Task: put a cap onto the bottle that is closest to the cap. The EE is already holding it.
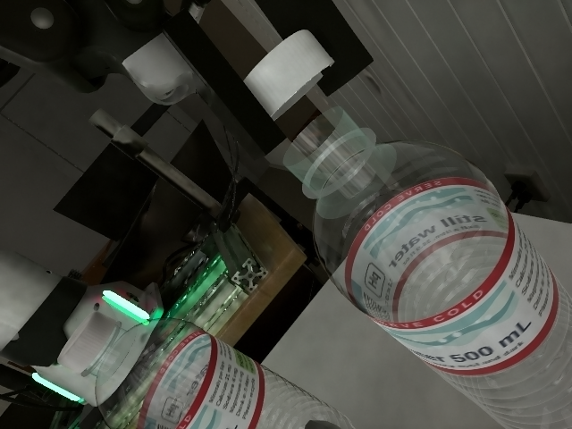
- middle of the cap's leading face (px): x=296, y=97
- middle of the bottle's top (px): x=335, y=160
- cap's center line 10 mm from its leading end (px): x=273, y=68
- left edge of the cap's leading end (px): x=260, y=130
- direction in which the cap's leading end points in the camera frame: [0.65, 0.74, 0.16]
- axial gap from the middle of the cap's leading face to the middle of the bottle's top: 22.3 mm
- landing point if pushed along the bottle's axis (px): x=345, y=150

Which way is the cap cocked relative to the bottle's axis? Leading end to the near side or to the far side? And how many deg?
near side, 15°

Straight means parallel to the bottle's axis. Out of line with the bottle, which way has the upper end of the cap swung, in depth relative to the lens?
Away from the lens
